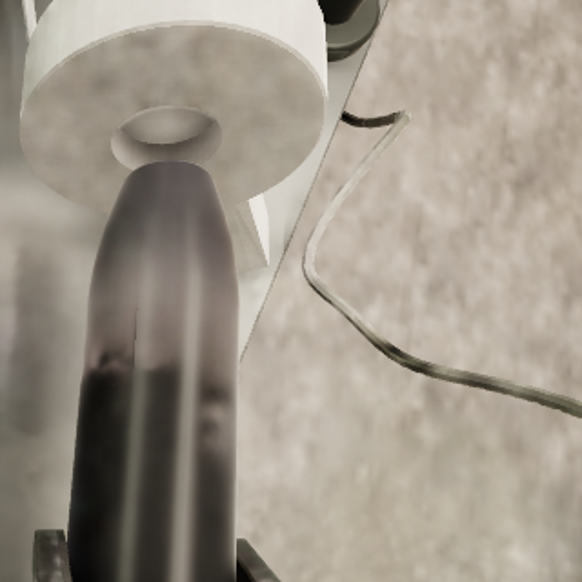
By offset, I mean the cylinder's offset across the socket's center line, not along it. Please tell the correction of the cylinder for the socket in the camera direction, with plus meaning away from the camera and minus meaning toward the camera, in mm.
+5.0 mm
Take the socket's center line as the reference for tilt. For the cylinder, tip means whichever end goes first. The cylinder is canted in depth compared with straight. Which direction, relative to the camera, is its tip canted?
Away from the camera
